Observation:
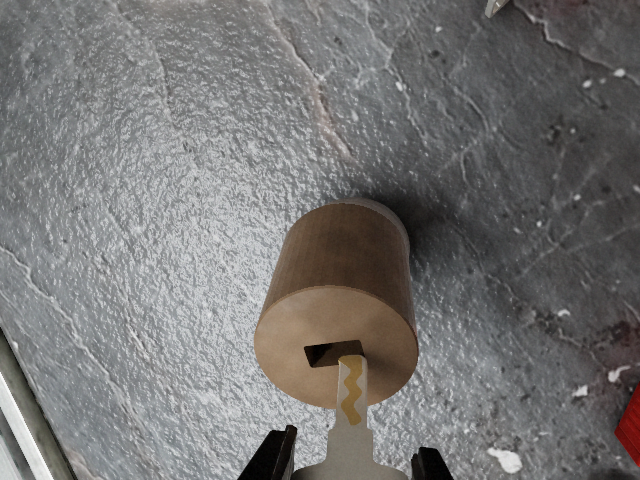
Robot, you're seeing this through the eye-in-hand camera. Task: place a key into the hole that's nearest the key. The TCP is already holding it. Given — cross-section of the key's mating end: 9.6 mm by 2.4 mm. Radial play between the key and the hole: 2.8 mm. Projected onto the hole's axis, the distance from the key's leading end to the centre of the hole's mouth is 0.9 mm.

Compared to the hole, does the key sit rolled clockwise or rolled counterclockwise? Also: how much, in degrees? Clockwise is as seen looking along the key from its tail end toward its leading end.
clockwise, 8 degrees
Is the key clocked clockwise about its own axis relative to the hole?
yes
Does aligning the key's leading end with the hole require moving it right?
no
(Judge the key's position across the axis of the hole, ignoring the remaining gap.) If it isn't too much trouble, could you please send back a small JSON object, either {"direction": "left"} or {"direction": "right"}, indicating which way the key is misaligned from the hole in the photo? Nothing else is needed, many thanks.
{"direction": "right"}
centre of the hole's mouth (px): [334, 354]
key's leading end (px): [352, 357]
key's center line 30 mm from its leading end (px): [348, 462]
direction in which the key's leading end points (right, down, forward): [0.09, -0.50, 0.86]
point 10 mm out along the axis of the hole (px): [331, 383]
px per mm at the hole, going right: 3.8
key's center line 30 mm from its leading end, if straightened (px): [347, 462]
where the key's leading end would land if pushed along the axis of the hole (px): [353, 354]
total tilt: 0 degrees
